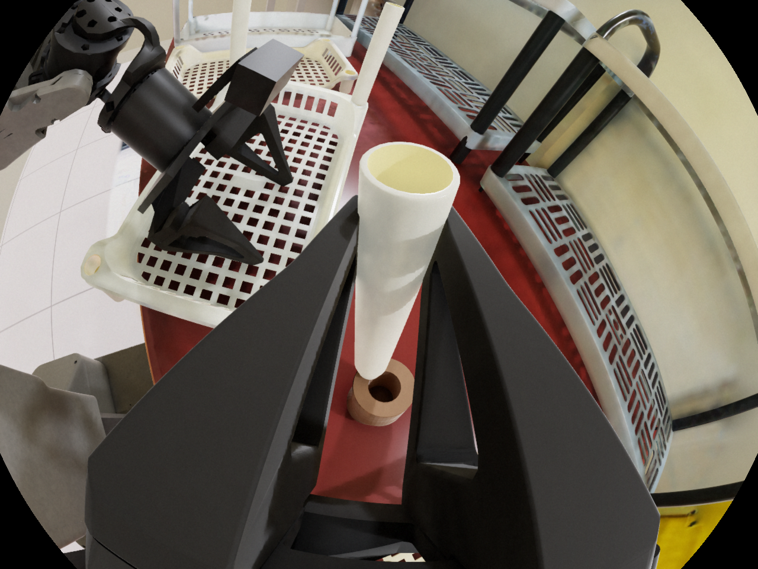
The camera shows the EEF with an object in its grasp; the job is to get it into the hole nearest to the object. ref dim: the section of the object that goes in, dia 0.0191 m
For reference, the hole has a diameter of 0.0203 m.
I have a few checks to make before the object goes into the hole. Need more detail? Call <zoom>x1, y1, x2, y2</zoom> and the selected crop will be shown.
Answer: <zoom>280, 310, 420, 450</zoom>
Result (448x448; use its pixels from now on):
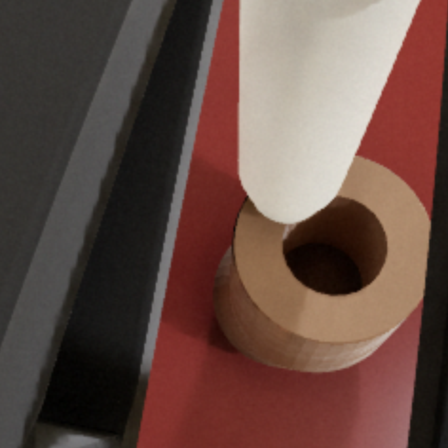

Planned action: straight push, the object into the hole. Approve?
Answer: No. Tilt the object's tail end 5° further from the camera, pivoting on its leading end. Shift the object 12.2 mm to the right and 7.9 mm nearer to the camera. Then push it straight in.
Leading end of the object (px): (287, 186)
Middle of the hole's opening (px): (335, 244)
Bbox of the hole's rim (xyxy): [282, 195, 387, 295]
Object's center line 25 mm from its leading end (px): (295, 148)
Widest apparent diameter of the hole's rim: 106 px
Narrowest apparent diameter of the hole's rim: 99 px
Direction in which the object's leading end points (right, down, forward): [-0.08, 0.53, 0.85]
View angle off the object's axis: 15°
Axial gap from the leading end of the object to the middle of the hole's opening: 2.1 mm
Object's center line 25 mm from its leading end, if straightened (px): (297, 137)
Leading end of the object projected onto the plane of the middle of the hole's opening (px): (286, 190)
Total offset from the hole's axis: 14.5 mm
